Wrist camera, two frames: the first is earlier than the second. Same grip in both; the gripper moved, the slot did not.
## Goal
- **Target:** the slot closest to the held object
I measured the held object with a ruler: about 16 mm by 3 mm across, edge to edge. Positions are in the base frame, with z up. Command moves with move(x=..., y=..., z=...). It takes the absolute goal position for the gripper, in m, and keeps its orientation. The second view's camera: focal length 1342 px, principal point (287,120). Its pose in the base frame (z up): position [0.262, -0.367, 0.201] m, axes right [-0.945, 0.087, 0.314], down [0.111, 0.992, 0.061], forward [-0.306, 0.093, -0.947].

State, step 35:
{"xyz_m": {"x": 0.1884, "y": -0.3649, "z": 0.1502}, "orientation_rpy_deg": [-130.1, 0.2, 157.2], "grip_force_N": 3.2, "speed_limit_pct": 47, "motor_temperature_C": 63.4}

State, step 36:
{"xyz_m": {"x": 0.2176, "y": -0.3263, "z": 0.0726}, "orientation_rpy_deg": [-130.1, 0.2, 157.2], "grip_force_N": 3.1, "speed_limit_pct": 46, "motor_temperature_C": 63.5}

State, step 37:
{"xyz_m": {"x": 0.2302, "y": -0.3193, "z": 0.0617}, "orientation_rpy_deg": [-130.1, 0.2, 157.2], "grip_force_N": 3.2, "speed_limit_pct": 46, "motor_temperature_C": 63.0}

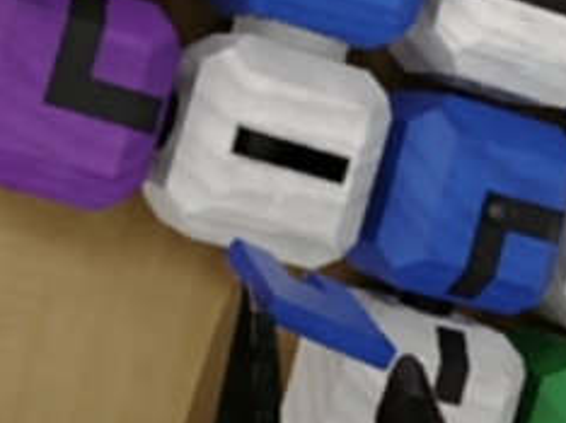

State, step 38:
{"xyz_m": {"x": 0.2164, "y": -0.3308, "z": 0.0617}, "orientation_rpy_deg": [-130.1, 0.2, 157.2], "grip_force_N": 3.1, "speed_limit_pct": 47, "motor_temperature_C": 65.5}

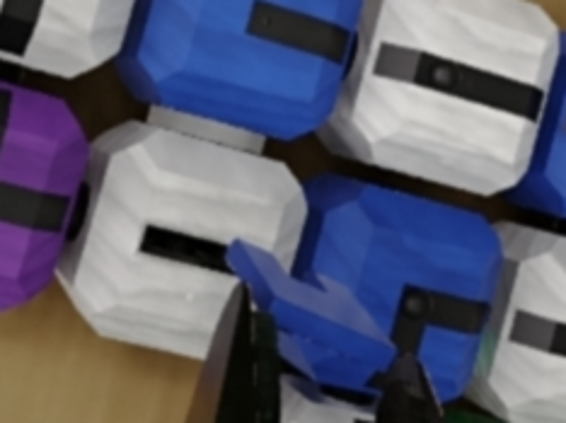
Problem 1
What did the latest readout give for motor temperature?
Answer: 65.5 C
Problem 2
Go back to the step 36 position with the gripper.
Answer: move(x=0.2176, y=-0.3263, z=0.0726)
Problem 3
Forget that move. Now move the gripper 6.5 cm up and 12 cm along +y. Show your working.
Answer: Now at {"x": 0.2164, "y": -0.3308, "z": 0.0617}
Move by {"x": 0.0000, "y": 0.1200, "z": 0.0650}
x: 0.2164 + 0.0000 = 0.2164
y: -0.3308 + 0.1200 = -0.2108
z: 0.0617 + 0.0650 = 0.1267
=> move(x=0.2164, y=-0.2108, z=0.1267)
